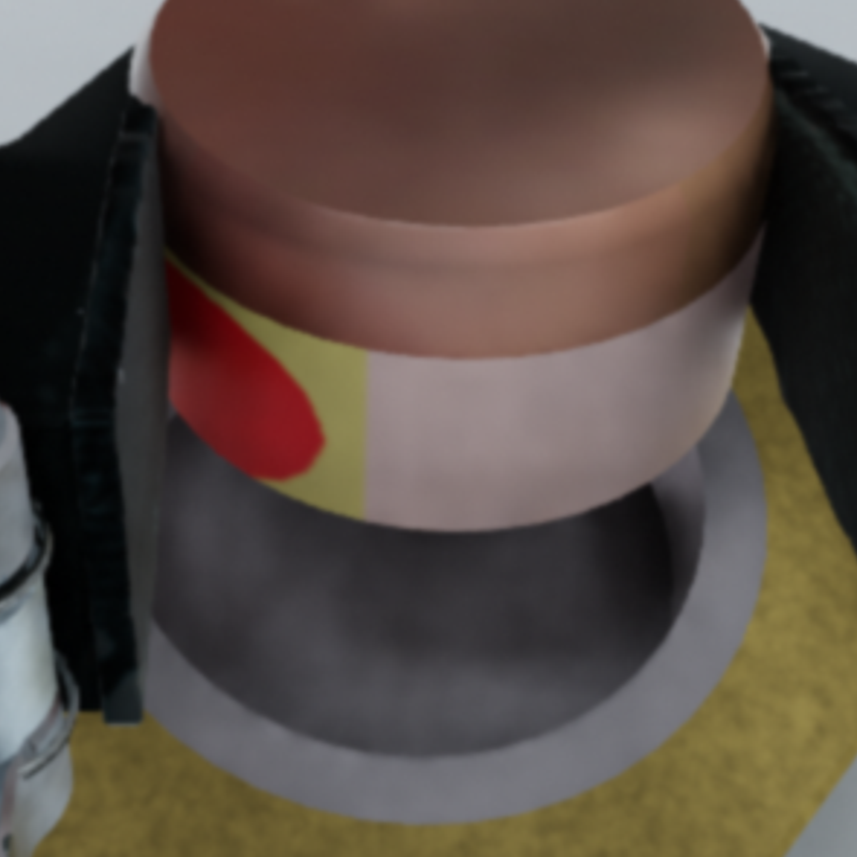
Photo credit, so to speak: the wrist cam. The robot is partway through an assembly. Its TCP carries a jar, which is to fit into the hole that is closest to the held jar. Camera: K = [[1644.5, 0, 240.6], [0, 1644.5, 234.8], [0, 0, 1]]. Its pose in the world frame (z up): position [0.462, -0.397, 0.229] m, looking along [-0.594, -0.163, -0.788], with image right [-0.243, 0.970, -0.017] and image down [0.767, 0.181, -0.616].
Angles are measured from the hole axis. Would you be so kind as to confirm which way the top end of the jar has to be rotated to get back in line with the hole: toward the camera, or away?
Toward
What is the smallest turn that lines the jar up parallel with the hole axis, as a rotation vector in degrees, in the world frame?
[-4, 12, 0]
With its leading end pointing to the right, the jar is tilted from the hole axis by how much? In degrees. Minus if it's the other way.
3
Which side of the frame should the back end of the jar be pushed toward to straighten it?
Right
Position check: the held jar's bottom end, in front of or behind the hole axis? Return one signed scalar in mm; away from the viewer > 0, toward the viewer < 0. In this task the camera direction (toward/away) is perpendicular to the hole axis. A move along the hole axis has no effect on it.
9.1
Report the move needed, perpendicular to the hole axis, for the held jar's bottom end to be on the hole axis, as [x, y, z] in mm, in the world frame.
[9.1, -0.3, 0.0]
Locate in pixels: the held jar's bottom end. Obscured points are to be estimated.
(436, 322)
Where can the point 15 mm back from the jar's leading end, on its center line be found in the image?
(444, 171)
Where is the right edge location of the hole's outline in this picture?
(705, 510)
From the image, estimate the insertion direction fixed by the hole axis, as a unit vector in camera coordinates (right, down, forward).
[0.02, 0.62, 0.79]
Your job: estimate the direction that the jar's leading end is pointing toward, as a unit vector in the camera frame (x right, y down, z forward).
[0.03, 0.78, 0.63]
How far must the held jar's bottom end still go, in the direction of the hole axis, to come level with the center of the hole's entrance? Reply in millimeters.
7.5 mm
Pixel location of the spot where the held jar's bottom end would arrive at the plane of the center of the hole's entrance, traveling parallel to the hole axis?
(429, 374)
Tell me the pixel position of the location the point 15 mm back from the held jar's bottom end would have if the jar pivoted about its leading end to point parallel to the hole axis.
(451, 203)
